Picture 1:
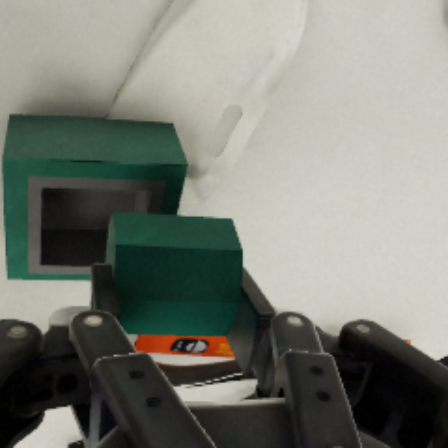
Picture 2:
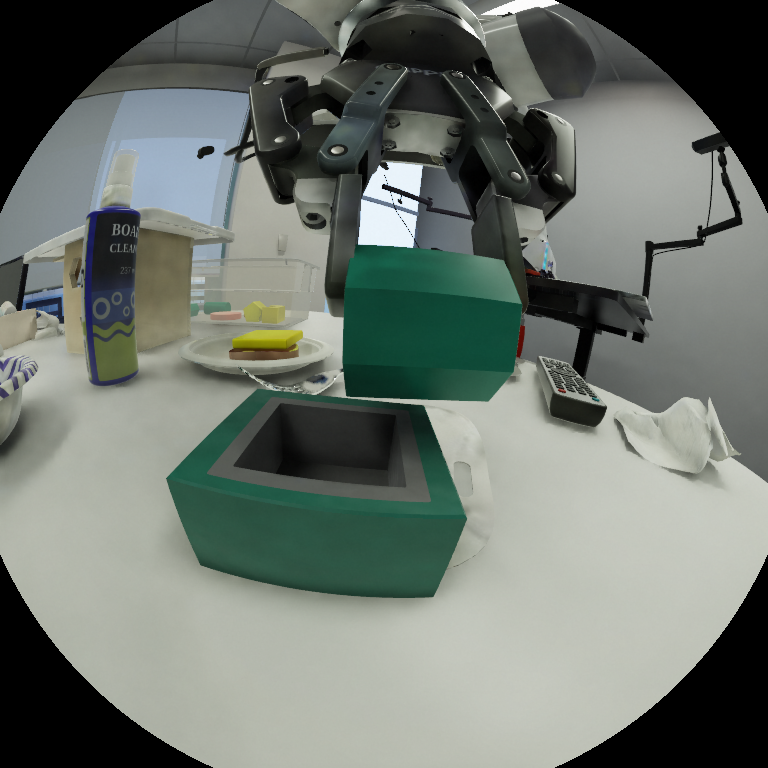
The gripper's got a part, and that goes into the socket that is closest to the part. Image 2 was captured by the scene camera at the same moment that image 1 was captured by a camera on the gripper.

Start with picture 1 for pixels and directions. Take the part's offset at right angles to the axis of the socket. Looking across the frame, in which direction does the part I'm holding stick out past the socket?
To the right.
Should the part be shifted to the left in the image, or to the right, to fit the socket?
It should be shifted to the left.
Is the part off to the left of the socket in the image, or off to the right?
It's off to the right.
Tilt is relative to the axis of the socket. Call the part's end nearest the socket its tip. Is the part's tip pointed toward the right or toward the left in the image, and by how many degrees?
Toward the right, 3°
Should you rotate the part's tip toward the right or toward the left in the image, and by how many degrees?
Toward the left, 3°
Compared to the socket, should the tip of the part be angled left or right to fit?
Left.
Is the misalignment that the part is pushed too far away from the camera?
No
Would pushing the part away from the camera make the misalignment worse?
No
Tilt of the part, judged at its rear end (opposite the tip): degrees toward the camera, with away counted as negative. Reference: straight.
2°
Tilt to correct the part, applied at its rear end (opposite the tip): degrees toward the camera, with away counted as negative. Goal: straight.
-2°
